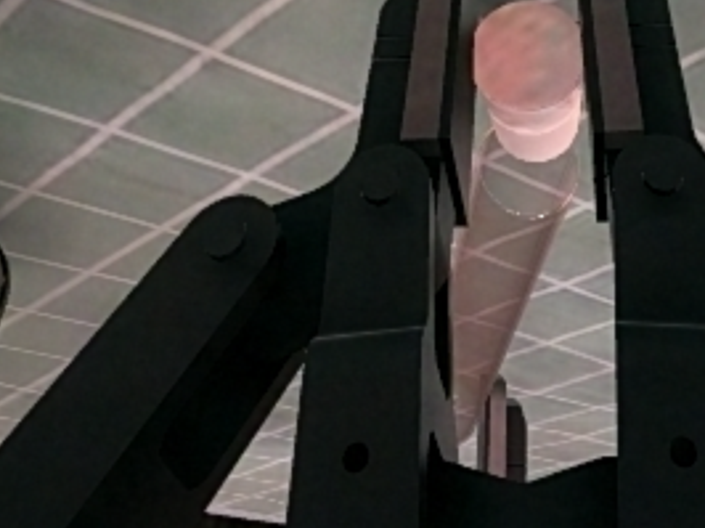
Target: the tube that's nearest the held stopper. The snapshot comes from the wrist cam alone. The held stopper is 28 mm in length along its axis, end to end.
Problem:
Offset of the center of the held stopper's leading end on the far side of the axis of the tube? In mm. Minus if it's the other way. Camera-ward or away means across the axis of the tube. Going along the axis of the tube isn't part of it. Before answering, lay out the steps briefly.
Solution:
Leading end at [536, 121], tube at [527, 163]
Gap along the axis ≈ 2.8 mm
Pushed straight in, it lands at [534, 128]
Its miss has a component of 35.2 px farther from the camera
Scale that way ≈ 5.02 px/mm
Offset = 35.2 / 5.02 = 7.0 mm
So: 7.0
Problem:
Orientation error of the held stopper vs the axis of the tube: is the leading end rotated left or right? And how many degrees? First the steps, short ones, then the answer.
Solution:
Leading end at [536, 121]
20 mm back along its center line: [530, 73]
If it were straight, that would be at [553, 66]
The difference has a component of 19.7 px left
At about 5.82 px/mm, that's 19.7 / 5.82 = 3.4 mm
Its tail end leans asin(3.4 / 20) = 10° that way, so its leading end points right
So: right, 10 degrees
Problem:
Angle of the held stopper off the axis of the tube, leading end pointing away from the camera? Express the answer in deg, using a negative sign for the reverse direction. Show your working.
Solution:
Leading end at [536, 121]
20 mm back along its center line: [530, 73]
If it were straight, that would be at [553, 66]
The difference has a component of 12.8 px closer to the camera
At about 5.11 px/mm, that's 12.8 / 5.11 = 2.5 mm
Its tail end leans asin(2.5 / 20) = 7° that way, so its leading end points farther from the camera
So: 7
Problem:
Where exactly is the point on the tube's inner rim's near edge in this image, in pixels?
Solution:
[513, 210]
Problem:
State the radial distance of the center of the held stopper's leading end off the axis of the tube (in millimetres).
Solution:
7.1 mm
